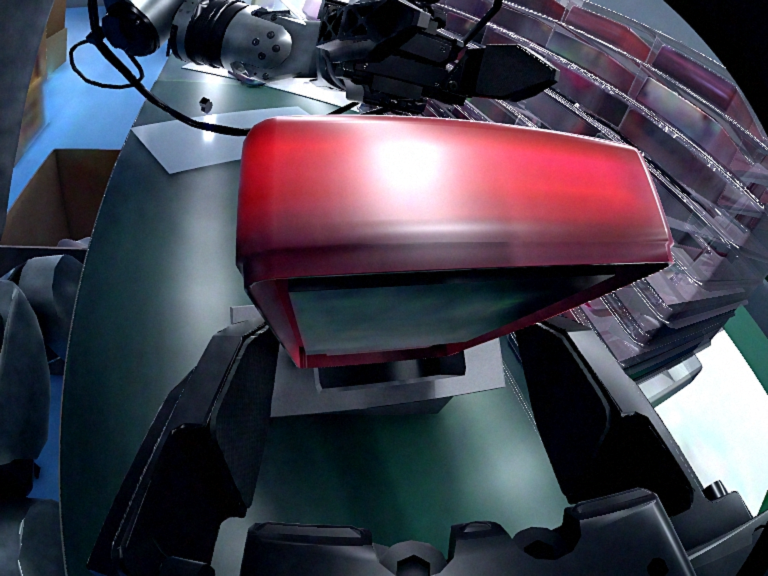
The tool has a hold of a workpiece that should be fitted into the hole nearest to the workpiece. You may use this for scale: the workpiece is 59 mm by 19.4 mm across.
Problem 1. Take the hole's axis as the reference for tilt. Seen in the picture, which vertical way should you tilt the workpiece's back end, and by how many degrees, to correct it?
Down, 4°
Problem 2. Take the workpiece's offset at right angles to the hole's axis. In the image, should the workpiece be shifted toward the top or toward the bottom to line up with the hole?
Toward the bottom
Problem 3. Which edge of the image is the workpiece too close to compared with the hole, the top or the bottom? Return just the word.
top
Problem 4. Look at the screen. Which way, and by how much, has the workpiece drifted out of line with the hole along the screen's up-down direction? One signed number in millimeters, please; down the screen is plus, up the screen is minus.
-7.6 mm
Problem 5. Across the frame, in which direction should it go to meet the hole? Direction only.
right
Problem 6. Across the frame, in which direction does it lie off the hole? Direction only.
left
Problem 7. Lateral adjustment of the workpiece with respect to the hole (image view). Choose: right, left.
Right
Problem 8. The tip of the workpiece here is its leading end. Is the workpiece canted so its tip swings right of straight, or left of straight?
Left
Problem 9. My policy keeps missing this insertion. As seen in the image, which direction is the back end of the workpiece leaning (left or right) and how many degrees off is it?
Right, 2 degrees
